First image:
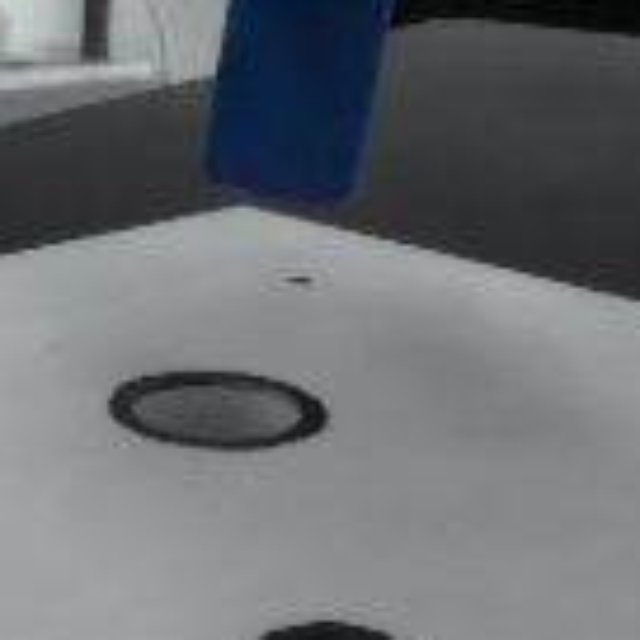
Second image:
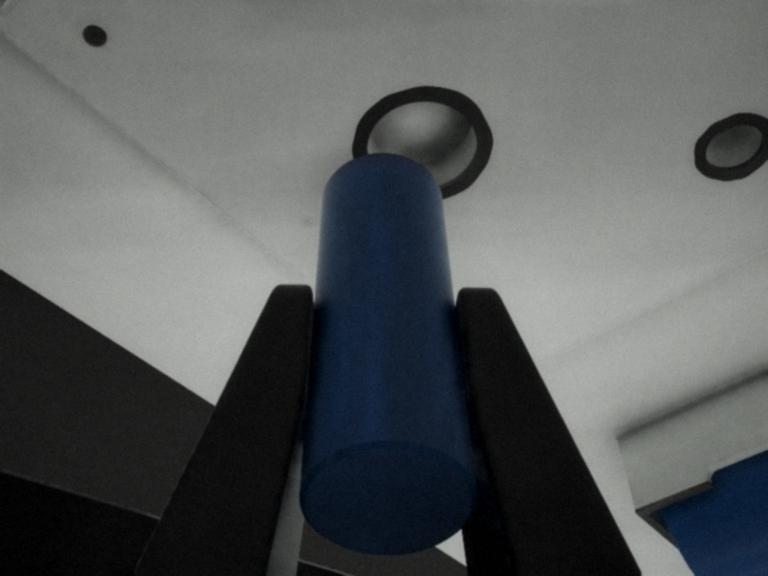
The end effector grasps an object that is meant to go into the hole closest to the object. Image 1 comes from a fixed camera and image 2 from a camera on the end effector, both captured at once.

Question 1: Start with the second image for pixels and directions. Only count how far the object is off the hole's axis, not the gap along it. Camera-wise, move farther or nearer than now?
Farther
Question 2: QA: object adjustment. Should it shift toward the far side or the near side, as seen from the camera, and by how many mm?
Far side, 7 mm
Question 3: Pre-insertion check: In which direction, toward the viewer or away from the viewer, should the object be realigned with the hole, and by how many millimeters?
Away from the viewer, 7 mm
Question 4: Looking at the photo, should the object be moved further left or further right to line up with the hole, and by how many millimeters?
Further right, 6 mm
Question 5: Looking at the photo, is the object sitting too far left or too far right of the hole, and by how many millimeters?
Too far left, 6 mm
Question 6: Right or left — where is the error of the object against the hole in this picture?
Left
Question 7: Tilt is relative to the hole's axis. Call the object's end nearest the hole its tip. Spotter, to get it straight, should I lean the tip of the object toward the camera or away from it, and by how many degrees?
Toward the camera, 6°
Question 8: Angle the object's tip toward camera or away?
toward
